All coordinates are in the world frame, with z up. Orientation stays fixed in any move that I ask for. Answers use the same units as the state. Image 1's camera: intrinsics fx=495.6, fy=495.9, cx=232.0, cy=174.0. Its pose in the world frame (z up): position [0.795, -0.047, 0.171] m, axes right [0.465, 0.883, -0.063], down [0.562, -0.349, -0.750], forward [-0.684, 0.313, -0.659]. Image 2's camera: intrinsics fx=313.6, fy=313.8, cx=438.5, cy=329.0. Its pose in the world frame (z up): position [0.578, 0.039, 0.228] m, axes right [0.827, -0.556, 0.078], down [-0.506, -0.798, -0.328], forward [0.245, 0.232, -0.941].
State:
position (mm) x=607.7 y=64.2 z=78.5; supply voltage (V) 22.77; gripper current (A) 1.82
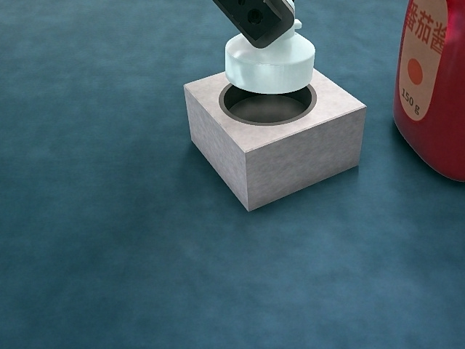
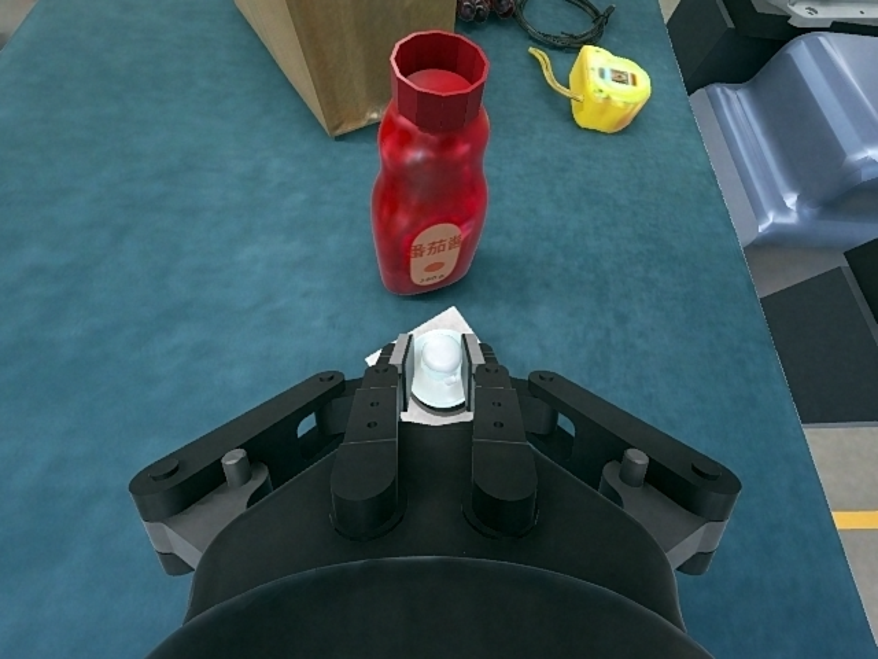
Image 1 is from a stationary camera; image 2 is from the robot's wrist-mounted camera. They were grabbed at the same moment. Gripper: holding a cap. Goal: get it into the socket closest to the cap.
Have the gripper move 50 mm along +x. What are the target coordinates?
x=657.7 y=64.2 z=78.5
